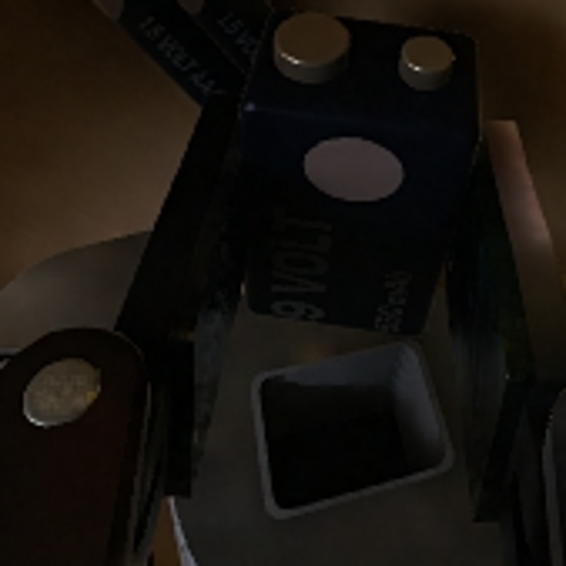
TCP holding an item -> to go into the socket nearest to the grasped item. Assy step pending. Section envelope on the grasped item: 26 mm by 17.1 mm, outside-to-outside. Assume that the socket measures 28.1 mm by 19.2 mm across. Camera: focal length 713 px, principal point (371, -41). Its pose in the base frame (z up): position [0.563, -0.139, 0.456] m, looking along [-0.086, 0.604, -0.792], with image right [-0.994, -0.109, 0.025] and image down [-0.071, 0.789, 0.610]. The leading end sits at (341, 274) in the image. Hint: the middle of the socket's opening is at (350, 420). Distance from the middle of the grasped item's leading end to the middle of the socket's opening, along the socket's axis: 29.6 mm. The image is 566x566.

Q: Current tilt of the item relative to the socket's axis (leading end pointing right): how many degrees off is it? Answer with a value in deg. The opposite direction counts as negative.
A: +1

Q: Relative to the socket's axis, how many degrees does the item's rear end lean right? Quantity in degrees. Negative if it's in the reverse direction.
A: -1

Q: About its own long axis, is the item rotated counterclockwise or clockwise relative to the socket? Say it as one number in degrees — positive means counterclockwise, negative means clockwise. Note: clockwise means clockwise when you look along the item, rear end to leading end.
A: -21

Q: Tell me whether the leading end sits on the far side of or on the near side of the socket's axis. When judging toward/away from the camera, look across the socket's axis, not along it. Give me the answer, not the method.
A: Far side

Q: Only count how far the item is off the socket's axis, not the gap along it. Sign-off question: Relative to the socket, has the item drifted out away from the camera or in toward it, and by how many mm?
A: Out away from the camera, 8.1 mm

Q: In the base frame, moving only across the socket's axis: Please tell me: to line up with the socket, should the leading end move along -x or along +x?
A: -x

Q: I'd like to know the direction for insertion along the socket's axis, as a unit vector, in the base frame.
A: [0.00, 1.00, 0.00]

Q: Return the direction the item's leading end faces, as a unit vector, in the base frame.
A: [-0.02, 1.00, 0.00]

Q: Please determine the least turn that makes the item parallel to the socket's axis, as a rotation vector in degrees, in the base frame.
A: [0, 0, -1]

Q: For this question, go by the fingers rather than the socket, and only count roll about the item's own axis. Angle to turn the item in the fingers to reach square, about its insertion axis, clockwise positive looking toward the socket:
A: -4°

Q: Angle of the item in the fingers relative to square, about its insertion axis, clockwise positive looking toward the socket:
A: +4°

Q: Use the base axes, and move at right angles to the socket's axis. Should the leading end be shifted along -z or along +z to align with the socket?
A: +z
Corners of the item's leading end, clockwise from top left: (268, 213), (428, 235), (424, 343), (243, 317)
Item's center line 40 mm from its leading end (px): (363, 93)
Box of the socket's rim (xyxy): [257, 343, 449, 514]
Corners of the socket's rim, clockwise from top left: (257, 379), (413, 343), (449, 464), (275, 514)
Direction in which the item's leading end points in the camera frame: [-0.09, 0.79, 0.60]
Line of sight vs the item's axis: 29°
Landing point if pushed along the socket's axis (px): (327, 362)
